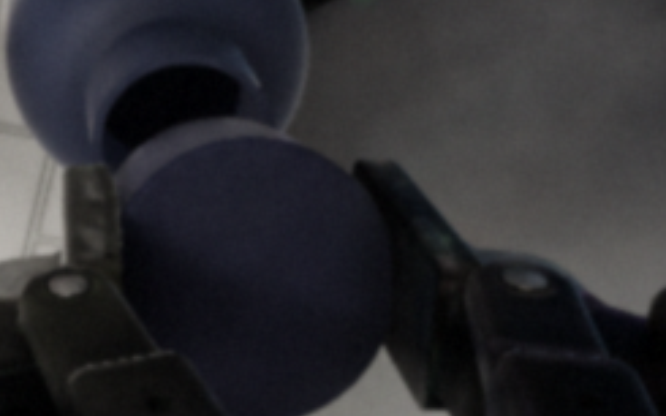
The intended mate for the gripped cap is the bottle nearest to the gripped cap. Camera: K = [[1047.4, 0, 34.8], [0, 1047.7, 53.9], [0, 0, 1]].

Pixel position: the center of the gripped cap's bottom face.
(218, 241)

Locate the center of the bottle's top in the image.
(183, 140)

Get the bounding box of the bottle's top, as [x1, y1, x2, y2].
[91, 54, 276, 219]

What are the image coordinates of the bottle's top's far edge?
(208, 216)

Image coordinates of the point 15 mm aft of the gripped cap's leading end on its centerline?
(235, 263)

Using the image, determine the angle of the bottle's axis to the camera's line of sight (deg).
27.0

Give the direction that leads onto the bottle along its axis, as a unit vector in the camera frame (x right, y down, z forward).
[-0.01, -0.36, 0.93]

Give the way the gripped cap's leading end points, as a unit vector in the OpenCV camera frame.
[0.00, -0.05, 1.00]

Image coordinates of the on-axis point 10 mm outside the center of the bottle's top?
(190, 162)

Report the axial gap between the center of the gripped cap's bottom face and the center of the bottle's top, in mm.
34

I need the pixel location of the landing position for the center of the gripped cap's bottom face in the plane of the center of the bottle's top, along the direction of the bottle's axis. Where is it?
(189, 151)

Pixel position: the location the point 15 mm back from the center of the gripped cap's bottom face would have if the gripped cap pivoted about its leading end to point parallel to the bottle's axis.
(235, 291)

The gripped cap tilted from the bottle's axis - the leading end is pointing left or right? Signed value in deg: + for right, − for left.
-5.2

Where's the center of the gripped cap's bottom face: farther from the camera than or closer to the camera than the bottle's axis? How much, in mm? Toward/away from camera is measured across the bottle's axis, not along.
3 mm farther

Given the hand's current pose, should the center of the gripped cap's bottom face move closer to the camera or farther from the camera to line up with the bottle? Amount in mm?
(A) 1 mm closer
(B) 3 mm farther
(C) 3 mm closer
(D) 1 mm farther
C

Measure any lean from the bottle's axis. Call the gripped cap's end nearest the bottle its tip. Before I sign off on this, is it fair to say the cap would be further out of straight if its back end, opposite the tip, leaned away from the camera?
No

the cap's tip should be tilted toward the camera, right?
yes

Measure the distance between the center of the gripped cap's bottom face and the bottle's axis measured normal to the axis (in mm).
3
